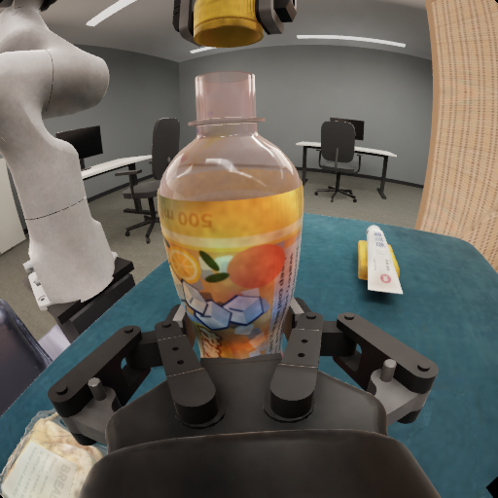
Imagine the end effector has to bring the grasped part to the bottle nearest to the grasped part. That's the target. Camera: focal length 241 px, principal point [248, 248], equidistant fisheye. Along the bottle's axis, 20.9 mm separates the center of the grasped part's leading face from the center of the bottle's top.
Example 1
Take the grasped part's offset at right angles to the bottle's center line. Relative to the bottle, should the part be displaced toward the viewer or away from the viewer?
Toward the viewer
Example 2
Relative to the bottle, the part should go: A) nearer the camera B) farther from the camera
A
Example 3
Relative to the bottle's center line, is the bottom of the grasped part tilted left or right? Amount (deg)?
0°
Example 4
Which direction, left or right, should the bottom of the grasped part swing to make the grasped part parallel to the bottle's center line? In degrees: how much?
0°
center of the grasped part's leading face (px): [228, 37]
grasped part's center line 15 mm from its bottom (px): [227, 11]
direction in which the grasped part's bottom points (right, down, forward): [0.03, 0.87, 0.48]
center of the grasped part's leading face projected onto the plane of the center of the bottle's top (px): [229, 78]
